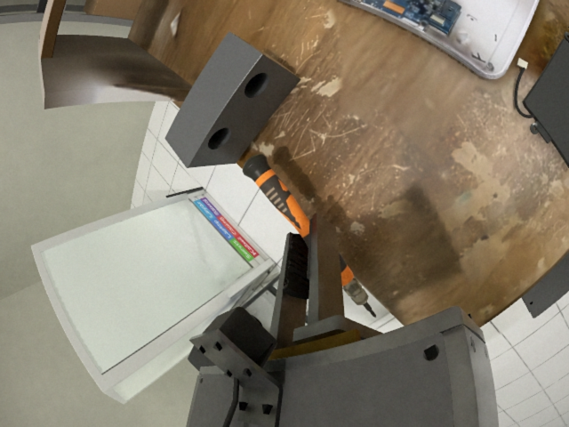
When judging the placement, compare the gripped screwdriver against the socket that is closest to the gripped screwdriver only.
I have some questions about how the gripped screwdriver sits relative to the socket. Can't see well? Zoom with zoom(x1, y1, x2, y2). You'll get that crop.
zoom(170, 110, 320, 260)
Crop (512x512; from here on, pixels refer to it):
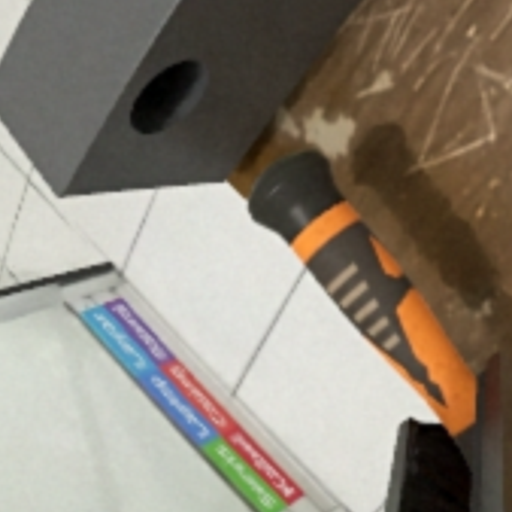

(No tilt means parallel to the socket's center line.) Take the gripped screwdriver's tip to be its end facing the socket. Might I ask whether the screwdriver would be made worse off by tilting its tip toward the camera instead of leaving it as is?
Yes

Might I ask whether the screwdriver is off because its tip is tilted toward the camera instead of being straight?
Yes
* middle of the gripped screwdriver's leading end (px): x=272, y=166
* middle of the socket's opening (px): x=170, y=97
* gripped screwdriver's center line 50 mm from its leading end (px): x=421, y=352
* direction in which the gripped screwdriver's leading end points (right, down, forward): [-0.62, -0.78, 0.01]
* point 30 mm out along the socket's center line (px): x=249, y=187
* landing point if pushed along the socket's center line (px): x=190, y=77
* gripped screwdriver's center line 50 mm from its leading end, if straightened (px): x=430, y=341
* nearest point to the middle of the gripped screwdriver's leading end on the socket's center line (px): x=250, y=187
